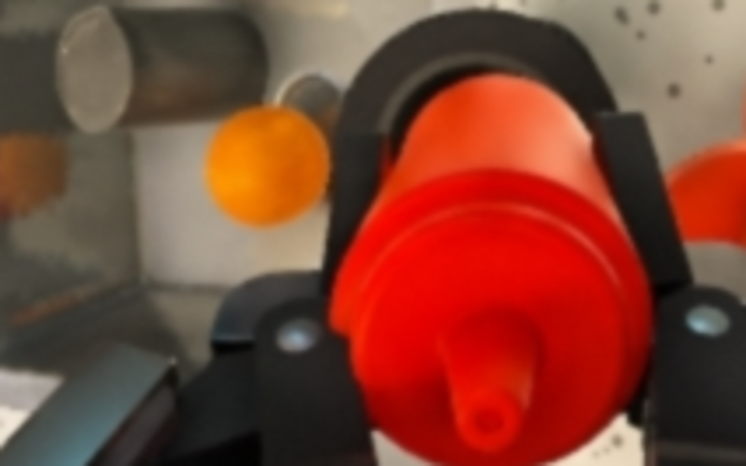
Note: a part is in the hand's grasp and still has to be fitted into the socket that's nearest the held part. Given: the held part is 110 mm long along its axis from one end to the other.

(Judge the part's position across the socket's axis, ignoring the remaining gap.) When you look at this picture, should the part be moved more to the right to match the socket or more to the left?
left
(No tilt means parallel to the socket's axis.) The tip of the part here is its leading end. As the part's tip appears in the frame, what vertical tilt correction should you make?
Tip tilted down
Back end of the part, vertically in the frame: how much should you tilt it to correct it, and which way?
7°, up
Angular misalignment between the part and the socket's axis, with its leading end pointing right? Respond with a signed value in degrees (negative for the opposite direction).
0
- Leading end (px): x=497, y=166
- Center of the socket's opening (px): x=480, y=155
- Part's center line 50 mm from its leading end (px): x=520, y=246
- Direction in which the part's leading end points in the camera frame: [-0.09, -0.15, 0.98]
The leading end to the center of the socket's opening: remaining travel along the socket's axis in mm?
Hard to tell from nearly end-on: roughly 0 to 20 mm. A look from the side would settle it.
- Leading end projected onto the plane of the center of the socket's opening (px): x=492, y=158
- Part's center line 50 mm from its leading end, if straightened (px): x=519, y=201
